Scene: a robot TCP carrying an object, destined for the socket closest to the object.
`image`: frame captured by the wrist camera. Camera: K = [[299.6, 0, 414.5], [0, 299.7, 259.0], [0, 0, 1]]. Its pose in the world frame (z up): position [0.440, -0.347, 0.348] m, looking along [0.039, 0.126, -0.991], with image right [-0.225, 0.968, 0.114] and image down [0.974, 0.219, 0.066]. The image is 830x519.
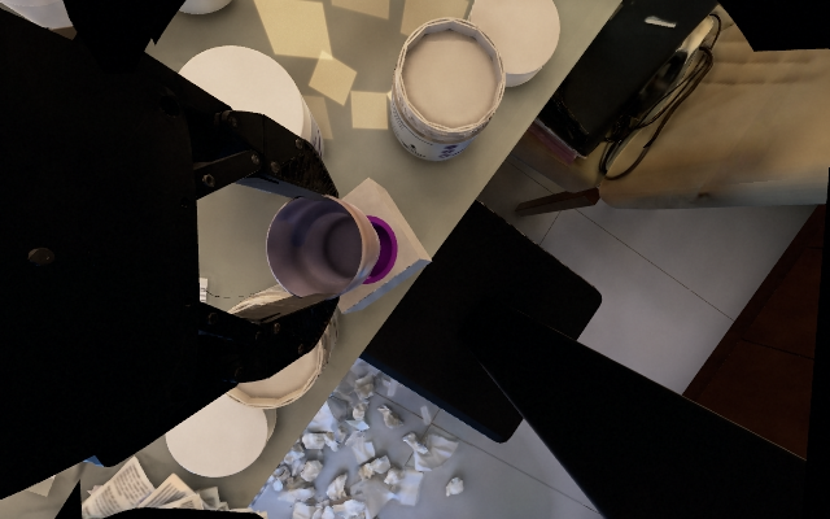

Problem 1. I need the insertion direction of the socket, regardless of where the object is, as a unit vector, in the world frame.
[0.02, 0.42, -0.91]
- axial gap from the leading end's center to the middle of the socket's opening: 21.4 mm
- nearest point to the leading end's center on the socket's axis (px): (352, 247)
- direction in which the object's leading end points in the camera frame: [0.20, -0.05, 0.98]
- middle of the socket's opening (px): (365, 249)

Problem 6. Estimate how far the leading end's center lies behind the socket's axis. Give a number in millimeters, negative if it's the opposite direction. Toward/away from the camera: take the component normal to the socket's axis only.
0.4
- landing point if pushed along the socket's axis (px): (365, 249)

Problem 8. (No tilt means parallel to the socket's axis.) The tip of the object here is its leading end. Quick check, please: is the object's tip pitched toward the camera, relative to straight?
No

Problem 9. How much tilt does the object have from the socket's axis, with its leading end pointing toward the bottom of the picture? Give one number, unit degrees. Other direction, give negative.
-5

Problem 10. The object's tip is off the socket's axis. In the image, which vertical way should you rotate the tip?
Down
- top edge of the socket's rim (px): (370, 221)

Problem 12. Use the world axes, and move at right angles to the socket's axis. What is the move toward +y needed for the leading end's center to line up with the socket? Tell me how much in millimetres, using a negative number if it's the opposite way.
0.4
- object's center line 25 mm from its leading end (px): (337, 247)
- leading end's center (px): (352, 247)
